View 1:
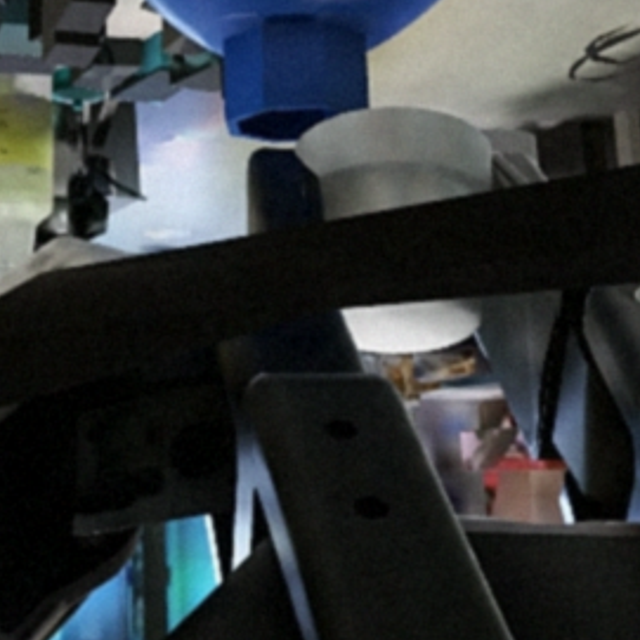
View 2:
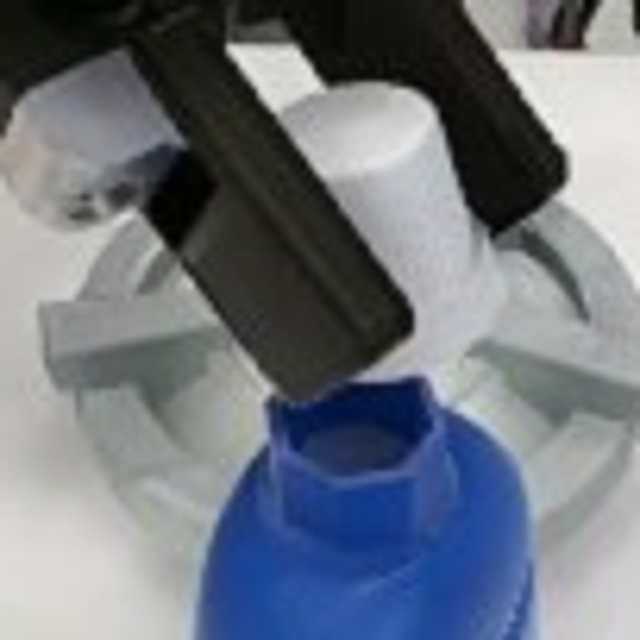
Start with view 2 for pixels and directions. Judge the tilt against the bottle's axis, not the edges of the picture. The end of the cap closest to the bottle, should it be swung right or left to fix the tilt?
It should be swung left.
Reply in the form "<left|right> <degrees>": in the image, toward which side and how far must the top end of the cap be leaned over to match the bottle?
right 13
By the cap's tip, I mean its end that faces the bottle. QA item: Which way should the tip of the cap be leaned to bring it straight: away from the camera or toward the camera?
The tip should be leaned 8° away from the camera.
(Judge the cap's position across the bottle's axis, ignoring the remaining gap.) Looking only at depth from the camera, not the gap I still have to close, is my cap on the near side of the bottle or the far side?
It's on the far side.
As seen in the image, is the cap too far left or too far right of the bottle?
Too far right
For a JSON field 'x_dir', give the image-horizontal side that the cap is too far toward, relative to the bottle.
right
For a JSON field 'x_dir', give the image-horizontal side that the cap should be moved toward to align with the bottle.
left
